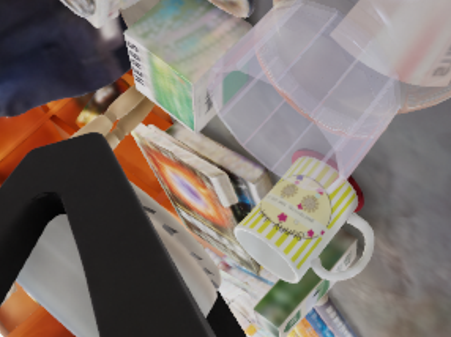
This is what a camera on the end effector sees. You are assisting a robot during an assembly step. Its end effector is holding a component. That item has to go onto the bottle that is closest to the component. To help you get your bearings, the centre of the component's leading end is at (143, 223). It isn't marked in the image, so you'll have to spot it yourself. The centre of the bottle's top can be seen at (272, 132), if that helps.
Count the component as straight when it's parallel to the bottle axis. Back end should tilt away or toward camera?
away
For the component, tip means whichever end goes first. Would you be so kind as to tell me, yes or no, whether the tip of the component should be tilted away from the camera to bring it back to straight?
No
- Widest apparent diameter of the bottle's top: 173 px
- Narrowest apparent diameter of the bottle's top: 71 px
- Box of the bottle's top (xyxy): [206, 65, 344, 192]
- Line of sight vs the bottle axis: 66°
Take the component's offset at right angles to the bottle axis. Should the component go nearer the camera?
Yes
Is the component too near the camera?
No
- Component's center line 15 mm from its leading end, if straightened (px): (87, 277)
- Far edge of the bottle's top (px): (250, 154)
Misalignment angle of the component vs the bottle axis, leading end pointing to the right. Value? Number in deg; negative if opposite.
-3
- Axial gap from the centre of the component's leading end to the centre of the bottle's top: 3.11 cm
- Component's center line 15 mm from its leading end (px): (90, 280)
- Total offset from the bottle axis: 0.65 cm
